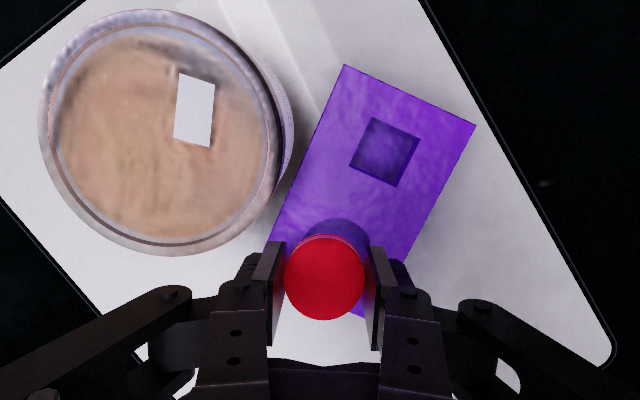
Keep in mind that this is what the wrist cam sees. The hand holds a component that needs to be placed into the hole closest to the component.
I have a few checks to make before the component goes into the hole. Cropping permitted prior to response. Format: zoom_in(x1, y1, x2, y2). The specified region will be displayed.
zoom_in(250, 110, 450, 310)
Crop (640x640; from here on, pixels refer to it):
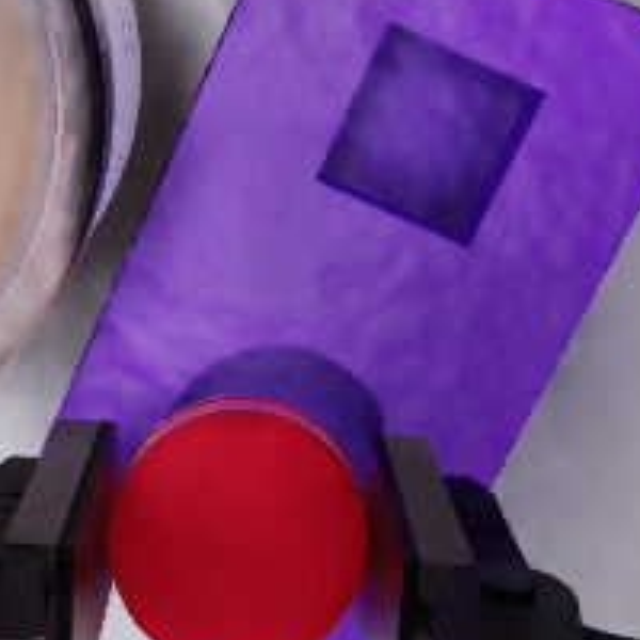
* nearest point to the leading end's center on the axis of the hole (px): [276, 539]
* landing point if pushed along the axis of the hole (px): [240, 440]
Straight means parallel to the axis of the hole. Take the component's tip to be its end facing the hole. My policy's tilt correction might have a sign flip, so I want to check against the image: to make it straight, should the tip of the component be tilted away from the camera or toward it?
The tip should be tilted toward the camera.
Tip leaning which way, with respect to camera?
Away from the camera.
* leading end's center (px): [237, 519]
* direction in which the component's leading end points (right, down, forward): [0.02, -0.01, 1.00]
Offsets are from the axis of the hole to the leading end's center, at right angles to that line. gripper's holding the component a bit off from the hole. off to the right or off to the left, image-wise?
to the left
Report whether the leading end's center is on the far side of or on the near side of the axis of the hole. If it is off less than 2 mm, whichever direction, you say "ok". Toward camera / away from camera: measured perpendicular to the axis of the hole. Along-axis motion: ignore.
near side
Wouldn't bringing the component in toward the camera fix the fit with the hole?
No
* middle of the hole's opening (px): [274, 457]
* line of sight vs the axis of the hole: 22°
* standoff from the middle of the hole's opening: 27 mm
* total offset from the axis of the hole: 5 mm
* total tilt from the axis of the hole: 14°
